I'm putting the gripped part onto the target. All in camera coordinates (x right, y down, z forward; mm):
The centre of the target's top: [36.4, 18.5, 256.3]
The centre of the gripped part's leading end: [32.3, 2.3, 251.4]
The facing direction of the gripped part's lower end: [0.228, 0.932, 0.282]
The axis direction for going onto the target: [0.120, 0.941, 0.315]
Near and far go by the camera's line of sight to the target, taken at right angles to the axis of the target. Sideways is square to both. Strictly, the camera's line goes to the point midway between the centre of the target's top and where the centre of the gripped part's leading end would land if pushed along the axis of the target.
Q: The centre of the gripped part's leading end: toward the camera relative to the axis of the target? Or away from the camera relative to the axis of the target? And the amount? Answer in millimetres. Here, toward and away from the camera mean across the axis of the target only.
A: 0 mm
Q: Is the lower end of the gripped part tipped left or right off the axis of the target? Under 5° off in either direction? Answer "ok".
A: right
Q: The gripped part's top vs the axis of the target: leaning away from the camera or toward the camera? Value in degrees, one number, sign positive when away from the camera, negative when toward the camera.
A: 1
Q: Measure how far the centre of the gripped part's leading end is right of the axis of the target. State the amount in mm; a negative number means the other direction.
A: -2
